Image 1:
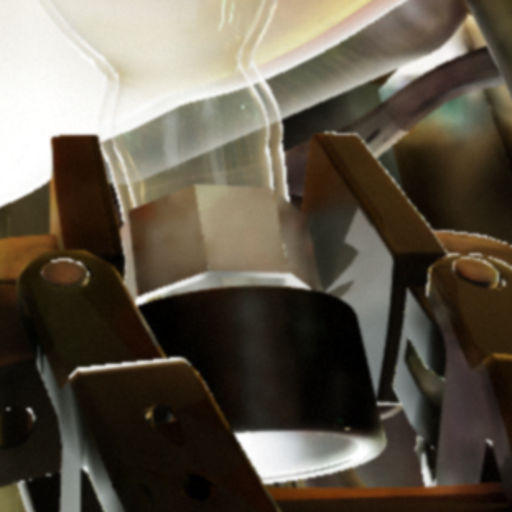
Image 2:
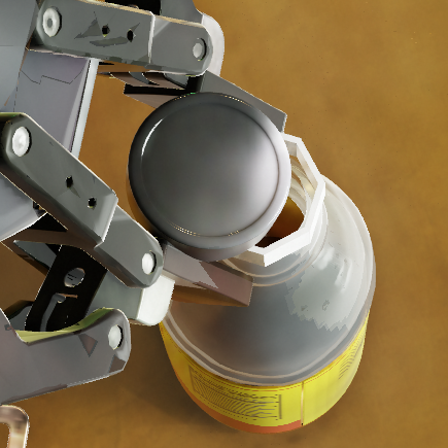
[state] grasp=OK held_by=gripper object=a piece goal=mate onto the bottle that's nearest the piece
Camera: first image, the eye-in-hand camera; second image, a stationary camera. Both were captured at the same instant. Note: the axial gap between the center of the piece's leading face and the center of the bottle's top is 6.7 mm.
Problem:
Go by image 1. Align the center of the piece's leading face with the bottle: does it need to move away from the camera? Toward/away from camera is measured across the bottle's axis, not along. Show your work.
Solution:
Image 1: leading end at (224, 327), bottle at (223, 316)
Image 2: leading end at (203, 184), bottle at (257, 188)
Let g be the gap along the axis, d the offset away from image 1's camera, and s the offset to the right in image 1
s ≈ -0.1 mm
In image 1 it looks 1.3 mm out along the axis: 0.91 g + 0.41 d = 1.3
In image 2 it looks -11.8 mm across the axis (right is positive): 1.0 d + 0.06 s = -11.8
Solving: g = 6.7 mm, d = -11.8 mm
Answer: yes
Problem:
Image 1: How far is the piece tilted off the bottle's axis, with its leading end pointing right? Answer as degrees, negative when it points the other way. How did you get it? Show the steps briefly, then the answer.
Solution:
Leading end at (224, 327)
10 mm back along its center line: (235, 403)
If it were straight, that would be at (236, 400)
The difference has a component of 1.9 px left
At about 7.78 px/mm, that's 1.9 / 7.78 = 0.2 mm
Its tail end leans asin(0.2 / 10) = 1° that way, so its leading end points right
Answer: 1
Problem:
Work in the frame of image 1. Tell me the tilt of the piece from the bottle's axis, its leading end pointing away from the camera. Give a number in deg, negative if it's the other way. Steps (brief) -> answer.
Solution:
If it were straight, the piece would be seen about 66° from end-on
It's seen about 73° from end-on
Its tail end leans 73 - 66 = 7° away from the camera, so its leading end points toward the camera
Answer: -7
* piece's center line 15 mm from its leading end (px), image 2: (209, 171)
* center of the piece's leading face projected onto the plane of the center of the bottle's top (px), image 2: (205, 191)
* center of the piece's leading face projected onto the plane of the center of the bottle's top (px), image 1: (217, 281)
